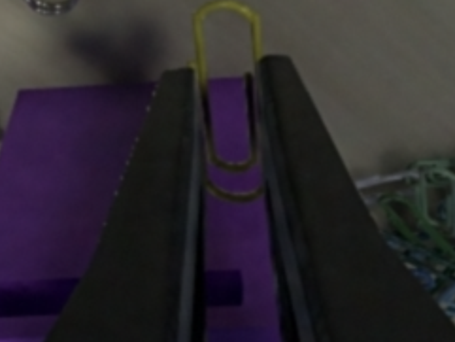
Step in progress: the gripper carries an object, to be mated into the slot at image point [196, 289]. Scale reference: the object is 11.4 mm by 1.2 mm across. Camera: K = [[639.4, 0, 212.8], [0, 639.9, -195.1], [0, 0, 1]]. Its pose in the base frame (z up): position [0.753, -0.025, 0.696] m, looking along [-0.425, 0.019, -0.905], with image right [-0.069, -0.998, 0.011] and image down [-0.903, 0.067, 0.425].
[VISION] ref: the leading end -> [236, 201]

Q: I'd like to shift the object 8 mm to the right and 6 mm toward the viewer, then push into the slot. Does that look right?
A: Not yet. That move goes the wrong way. Swing the object's back end 3° toward the viewer, pivoting on its leading end. Turn it 9° anticlockwise, as seen from its back end. Move the object 8 mm to the left and 6 mm toward the viewer. Then guide it straight in.
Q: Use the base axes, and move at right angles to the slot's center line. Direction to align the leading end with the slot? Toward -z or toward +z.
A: +z
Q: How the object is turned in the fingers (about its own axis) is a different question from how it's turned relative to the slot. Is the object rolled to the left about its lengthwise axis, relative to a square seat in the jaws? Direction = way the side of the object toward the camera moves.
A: yes
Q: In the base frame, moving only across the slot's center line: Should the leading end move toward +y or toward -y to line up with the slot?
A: +y
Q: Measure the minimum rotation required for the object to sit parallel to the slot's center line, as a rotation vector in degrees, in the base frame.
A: [0, -3, 0]
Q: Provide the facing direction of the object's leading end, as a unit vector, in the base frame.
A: [-1.00, 0.00, 0.05]
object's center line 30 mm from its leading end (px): [224, 61]
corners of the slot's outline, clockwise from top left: [151, 273], [243, 269], [244, 305], [148, 310]
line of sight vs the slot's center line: 28°
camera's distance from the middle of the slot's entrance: 13.2 cm
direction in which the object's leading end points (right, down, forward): [0.07, 0.92, 0.38]
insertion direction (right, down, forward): [0.07, 0.90, 0.42]
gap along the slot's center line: 12 mm
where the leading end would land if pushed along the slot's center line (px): [240, 246]
